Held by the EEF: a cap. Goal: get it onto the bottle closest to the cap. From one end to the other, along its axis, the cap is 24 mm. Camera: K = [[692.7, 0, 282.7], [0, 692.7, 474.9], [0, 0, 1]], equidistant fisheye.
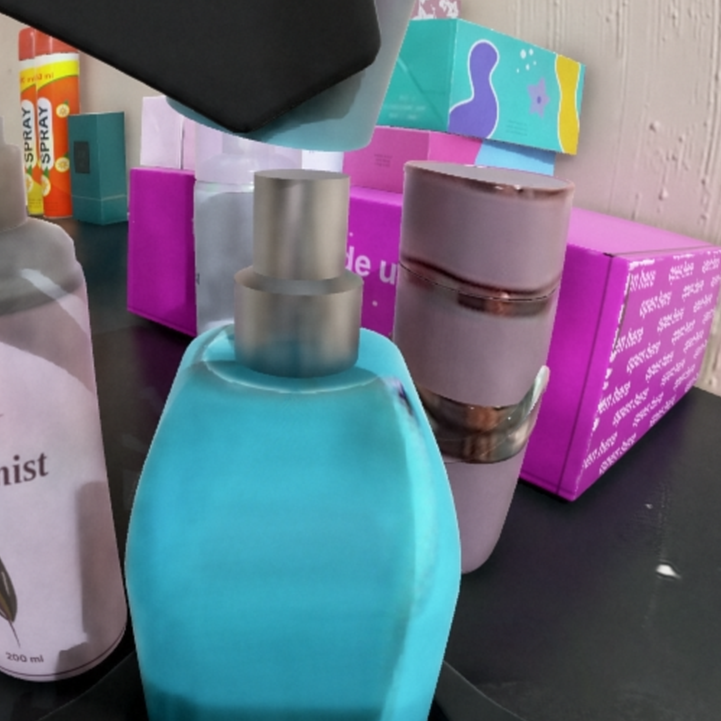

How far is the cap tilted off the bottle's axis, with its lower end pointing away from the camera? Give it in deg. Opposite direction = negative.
14

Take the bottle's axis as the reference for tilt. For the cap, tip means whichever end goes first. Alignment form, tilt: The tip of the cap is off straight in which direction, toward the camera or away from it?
The tip is off straight by 14° away from the camera.

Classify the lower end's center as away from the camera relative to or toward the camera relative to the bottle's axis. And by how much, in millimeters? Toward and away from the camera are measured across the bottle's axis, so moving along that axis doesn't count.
0.6 mm toward

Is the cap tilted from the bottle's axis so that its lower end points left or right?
left

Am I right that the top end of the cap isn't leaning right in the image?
No

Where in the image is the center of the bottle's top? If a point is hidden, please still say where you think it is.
[301, 173]

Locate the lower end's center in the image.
[269, 111]

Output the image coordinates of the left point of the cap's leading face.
[166, 92]

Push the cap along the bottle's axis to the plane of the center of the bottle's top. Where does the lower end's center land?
[268, 173]
